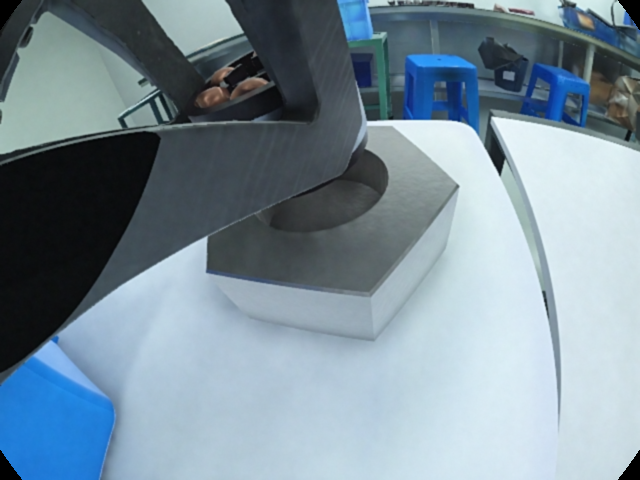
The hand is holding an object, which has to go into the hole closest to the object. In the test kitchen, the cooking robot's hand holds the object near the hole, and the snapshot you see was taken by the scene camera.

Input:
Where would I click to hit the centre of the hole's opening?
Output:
[317, 179]

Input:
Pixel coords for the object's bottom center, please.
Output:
[299, 145]

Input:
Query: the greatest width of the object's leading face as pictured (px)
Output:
137 px

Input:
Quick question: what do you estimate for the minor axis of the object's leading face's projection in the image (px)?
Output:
78 px

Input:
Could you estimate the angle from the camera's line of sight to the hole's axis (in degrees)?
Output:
55°

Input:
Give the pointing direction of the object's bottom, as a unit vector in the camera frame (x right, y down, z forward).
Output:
[0.32, 0.49, 0.81]

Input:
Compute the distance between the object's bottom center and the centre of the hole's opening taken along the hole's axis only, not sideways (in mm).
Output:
11 mm

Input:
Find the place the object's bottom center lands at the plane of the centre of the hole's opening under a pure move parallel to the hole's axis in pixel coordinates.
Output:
[309, 179]

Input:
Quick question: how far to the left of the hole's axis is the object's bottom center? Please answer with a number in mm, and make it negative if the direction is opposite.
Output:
2

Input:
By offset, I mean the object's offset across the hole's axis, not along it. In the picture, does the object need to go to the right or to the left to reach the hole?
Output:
It needs to go to the right.

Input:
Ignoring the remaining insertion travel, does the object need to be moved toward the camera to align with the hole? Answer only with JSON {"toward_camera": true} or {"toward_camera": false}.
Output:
{"toward_camera": true}

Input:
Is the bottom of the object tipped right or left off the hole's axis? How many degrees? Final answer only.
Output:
right, 8°

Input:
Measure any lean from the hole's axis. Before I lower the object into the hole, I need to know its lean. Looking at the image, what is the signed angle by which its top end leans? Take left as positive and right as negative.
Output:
8°

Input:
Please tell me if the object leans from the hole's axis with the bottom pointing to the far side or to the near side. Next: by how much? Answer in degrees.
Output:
far side, 8°

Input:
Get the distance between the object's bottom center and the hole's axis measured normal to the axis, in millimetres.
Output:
2 mm
